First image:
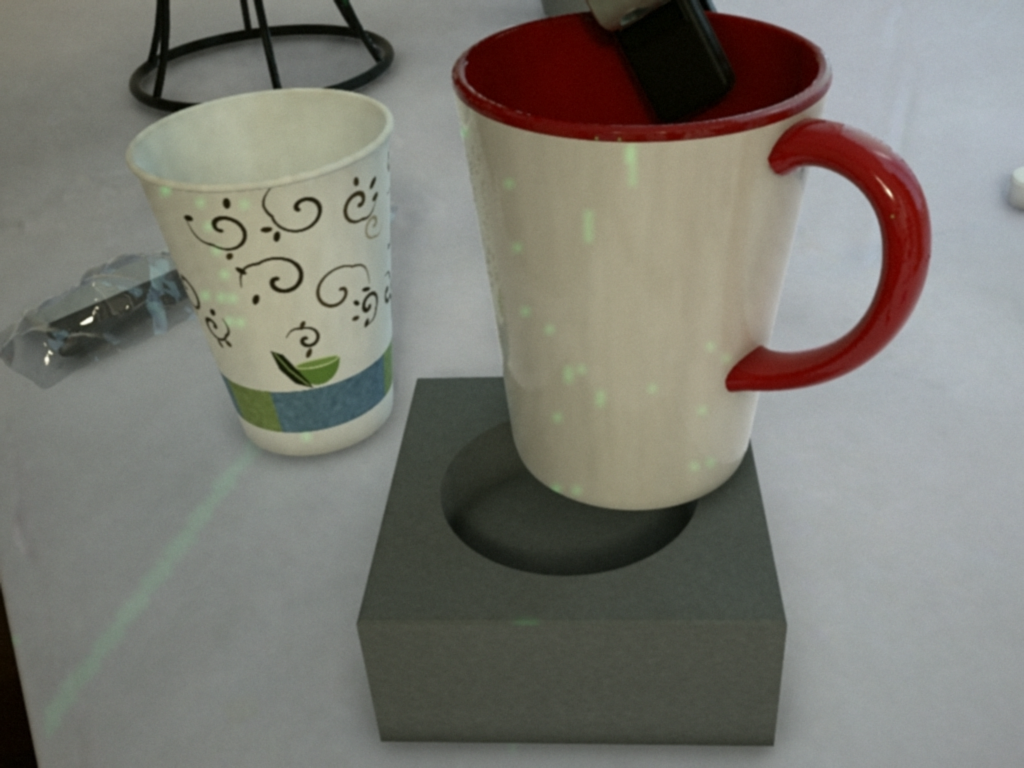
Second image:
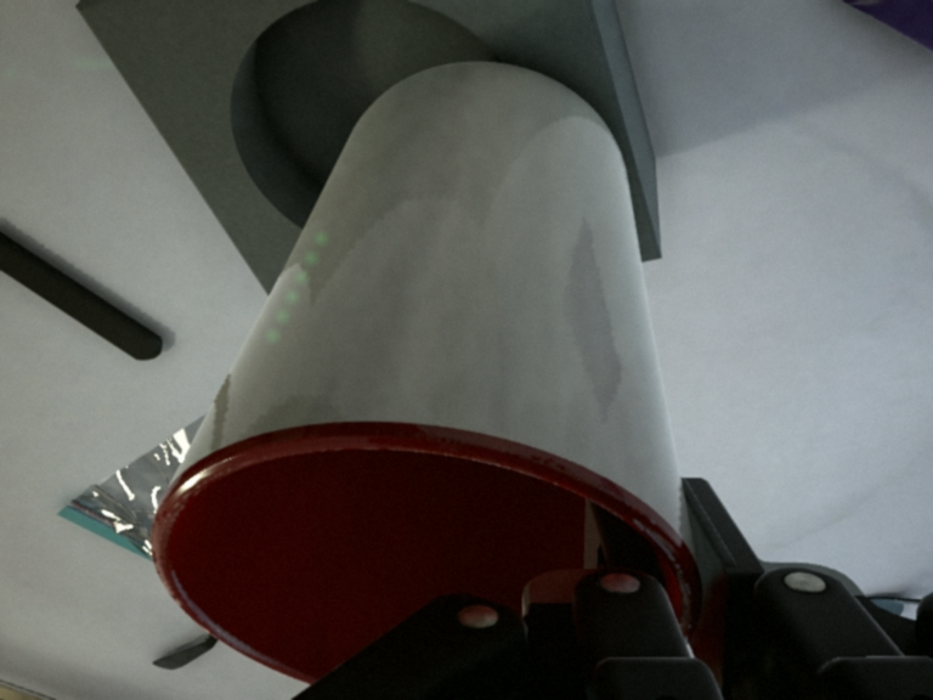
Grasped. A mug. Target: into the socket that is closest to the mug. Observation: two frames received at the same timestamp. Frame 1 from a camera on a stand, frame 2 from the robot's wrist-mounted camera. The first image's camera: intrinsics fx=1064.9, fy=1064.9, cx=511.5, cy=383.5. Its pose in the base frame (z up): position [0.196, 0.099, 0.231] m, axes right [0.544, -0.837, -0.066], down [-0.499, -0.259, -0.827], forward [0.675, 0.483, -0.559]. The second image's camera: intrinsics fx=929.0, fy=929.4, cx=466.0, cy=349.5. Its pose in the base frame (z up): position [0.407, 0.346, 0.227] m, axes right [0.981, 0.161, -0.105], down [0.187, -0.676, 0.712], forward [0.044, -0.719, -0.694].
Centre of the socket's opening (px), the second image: [381, 142]
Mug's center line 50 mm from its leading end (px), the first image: [633, 283]
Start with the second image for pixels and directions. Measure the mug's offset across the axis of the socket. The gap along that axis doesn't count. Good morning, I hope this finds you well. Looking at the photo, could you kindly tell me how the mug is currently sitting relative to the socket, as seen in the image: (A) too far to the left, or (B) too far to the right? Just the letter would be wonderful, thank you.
B
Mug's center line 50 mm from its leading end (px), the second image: [461, 337]
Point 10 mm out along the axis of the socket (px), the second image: [373, 166]
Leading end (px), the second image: [484, 185]
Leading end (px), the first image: [629, 435]
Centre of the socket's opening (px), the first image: [568, 484]
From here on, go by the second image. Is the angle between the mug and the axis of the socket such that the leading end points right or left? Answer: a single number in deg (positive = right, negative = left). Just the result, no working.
0
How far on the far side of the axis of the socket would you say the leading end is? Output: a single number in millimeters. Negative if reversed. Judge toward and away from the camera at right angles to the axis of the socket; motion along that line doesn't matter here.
4.0
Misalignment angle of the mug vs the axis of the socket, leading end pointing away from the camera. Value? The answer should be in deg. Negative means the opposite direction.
-1
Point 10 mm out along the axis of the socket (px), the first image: [567, 455]
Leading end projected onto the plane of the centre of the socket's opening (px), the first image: [629, 439]
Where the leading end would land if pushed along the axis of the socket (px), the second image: [485, 181]
